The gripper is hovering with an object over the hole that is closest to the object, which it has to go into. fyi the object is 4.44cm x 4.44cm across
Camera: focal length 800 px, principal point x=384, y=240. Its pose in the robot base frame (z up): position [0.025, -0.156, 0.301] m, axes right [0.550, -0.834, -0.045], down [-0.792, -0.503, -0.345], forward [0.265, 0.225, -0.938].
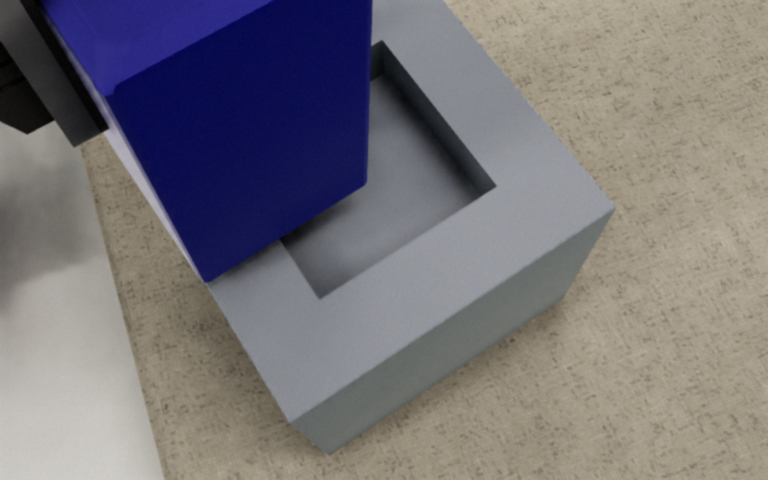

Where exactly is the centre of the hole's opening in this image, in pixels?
x=352, y=162

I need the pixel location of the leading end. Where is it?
x=238, y=162

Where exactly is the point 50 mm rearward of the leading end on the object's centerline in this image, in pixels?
x=199, y=31

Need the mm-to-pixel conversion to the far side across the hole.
3.8

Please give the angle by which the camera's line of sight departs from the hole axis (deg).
26 degrees

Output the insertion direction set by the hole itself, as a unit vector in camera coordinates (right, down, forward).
[0.05, 0.34, 0.94]

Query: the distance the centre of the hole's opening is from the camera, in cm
19.2 cm

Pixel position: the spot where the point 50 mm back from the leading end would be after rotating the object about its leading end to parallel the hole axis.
x=176, y=38

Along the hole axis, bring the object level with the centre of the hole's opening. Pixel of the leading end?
x=241, y=169

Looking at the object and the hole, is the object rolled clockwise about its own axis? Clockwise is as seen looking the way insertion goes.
No

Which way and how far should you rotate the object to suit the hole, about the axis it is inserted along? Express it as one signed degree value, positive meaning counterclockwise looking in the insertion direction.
-2°

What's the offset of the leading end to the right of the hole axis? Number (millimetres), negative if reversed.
-25.6

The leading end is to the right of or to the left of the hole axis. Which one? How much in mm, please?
Left, 25.6 mm

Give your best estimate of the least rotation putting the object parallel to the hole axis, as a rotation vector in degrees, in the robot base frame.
[-3, -4, 0]

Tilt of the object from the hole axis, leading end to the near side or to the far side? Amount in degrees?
0 degrees

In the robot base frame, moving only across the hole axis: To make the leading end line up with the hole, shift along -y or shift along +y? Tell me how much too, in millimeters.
-y, 21.5 mm

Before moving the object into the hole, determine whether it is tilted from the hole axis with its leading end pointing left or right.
Left

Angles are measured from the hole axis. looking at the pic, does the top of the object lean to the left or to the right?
right

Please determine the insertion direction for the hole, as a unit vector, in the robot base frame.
[0.00, 0.00, -1.00]
